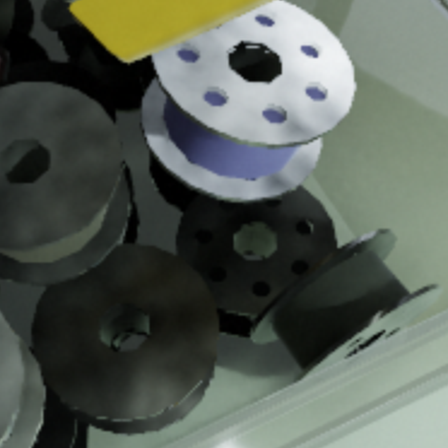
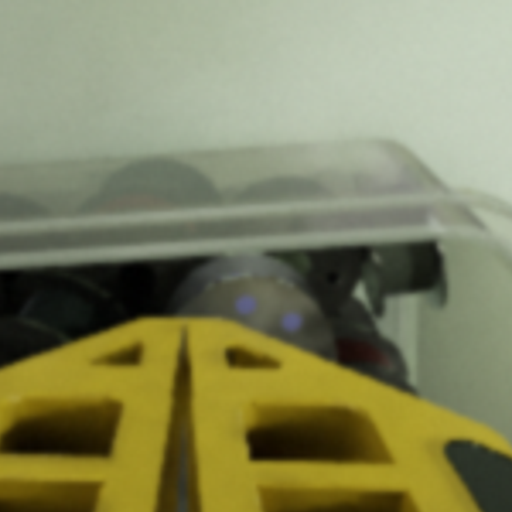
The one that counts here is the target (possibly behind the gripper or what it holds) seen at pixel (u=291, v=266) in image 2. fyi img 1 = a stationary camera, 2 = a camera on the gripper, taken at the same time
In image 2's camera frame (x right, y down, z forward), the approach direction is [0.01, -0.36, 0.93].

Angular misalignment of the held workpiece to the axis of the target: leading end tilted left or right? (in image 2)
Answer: Left
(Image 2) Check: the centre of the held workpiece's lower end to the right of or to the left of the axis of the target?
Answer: Left
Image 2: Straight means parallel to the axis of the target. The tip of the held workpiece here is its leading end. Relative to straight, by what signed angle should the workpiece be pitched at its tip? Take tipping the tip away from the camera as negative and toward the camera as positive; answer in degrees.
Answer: +13.0°
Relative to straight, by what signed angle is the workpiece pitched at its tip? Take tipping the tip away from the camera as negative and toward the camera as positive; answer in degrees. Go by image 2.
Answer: -13.0°
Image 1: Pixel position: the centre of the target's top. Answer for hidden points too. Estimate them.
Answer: [255, 241]
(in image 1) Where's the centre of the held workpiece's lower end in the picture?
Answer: [231, 127]
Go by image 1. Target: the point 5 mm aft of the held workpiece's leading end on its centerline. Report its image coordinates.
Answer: [244, 92]
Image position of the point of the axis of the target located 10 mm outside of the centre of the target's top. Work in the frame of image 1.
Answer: [264, 197]
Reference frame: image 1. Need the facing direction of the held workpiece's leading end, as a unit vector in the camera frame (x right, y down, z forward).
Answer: [-0.14, 0.39, 0.91]
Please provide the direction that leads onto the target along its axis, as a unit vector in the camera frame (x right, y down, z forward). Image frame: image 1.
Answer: [0.08, 0.32, 0.94]
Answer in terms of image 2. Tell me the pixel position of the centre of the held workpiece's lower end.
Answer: [243, 329]
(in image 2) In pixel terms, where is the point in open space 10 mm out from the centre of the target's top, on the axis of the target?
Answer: [300, 307]
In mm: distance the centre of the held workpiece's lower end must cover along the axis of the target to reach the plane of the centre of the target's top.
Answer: 14 mm
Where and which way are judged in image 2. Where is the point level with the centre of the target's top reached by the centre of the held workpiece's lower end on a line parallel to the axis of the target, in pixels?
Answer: [236, 271]
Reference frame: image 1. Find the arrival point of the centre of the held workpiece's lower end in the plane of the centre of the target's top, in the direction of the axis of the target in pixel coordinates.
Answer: [225, 195]
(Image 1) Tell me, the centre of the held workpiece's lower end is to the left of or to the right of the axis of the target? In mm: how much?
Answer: Left, 5 mm
